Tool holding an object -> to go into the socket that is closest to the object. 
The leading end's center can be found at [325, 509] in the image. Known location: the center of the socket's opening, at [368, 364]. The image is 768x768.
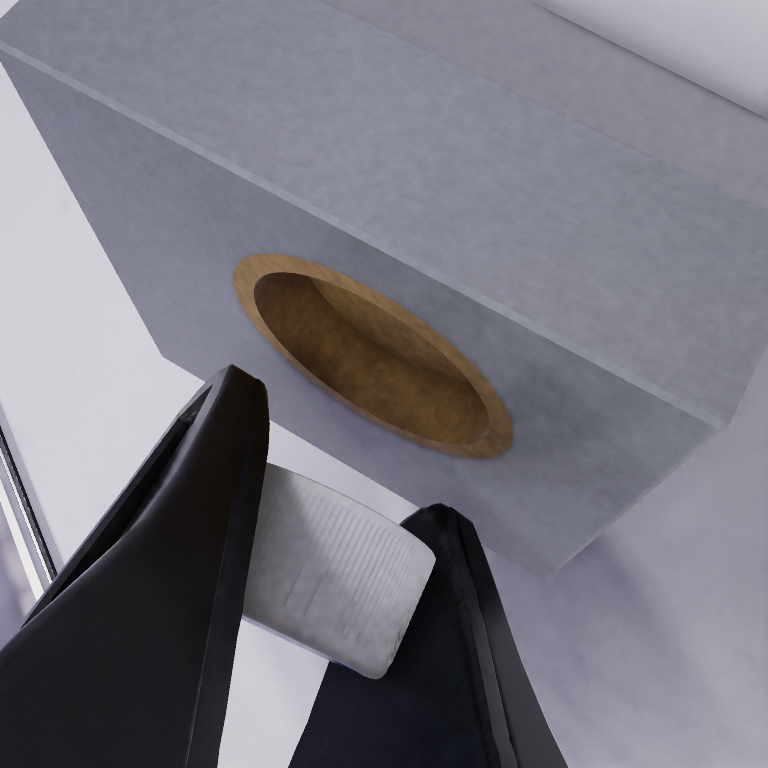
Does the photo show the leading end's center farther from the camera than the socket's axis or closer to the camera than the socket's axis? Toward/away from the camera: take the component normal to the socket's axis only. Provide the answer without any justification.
farther
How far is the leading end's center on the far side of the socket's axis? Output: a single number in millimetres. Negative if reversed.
8.3
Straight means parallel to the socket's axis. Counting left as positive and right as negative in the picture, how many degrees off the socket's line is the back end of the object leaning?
-7°
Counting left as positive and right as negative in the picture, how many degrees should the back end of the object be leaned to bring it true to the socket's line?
7°
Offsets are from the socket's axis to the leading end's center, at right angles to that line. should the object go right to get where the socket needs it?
no
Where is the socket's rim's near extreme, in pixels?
[394, 316]
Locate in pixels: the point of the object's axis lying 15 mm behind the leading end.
[271, 623]
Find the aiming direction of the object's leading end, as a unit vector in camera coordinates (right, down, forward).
[0.41, -0.86, 0.32]
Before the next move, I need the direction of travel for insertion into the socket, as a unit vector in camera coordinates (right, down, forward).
[0.51, -0.79, 0.33]
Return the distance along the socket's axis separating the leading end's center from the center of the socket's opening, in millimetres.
16.3 mm
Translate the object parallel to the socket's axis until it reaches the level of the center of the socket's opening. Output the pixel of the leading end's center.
[391, 405]
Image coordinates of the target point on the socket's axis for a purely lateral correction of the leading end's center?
[295, 474]
